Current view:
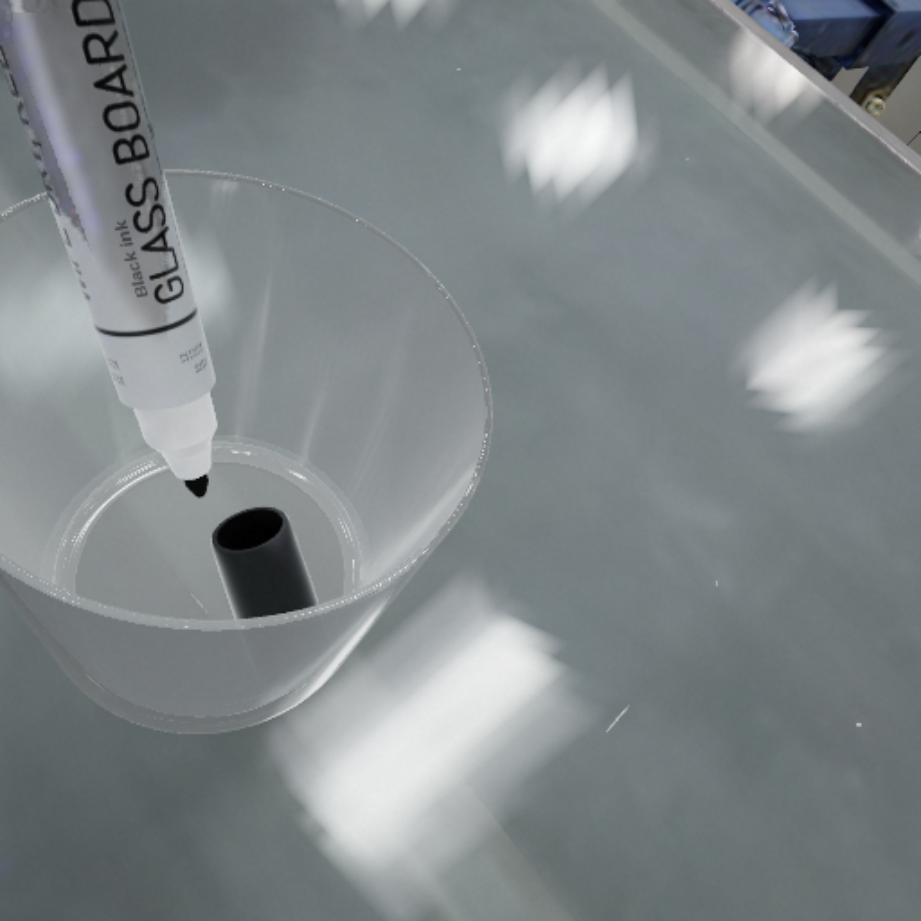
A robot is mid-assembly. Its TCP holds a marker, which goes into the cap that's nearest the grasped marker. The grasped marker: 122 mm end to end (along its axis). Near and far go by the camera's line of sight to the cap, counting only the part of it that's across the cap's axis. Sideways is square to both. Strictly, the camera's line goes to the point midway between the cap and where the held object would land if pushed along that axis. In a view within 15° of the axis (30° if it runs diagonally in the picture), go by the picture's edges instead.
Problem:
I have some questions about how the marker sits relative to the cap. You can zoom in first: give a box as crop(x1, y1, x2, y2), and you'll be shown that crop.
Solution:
crop(80, 390, 340, 650)
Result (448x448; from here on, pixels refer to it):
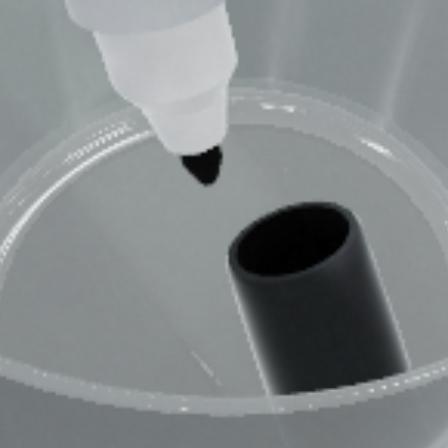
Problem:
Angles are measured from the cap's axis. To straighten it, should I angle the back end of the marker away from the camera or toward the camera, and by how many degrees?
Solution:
Away from the camera, 6 degrees
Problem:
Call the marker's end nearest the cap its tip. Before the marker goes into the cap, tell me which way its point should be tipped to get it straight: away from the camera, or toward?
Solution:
Toward
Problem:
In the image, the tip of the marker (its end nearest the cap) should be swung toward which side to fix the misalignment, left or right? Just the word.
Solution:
right
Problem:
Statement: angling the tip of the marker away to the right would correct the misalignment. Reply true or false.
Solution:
true
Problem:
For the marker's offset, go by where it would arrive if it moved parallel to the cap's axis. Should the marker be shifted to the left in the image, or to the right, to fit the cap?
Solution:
It should be shifted to the right.
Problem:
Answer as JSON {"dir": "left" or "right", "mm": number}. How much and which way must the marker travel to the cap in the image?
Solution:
{"dir": "right", "mm": 7}
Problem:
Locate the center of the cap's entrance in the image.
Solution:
(293, 239)
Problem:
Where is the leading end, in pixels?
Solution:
(209, 182)
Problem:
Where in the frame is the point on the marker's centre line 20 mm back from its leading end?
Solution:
(163, 28)
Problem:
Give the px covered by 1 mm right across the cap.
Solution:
8.8
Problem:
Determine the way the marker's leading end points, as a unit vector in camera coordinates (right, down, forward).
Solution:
[0.01, 0.81, 0.59]
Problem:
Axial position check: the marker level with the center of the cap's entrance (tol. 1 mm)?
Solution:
No
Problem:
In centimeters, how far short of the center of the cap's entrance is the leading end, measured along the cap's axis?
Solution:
1.1 cm
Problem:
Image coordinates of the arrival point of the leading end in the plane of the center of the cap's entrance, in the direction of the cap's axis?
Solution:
(239, 262)
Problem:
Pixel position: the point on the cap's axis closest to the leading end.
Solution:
(266, 160)
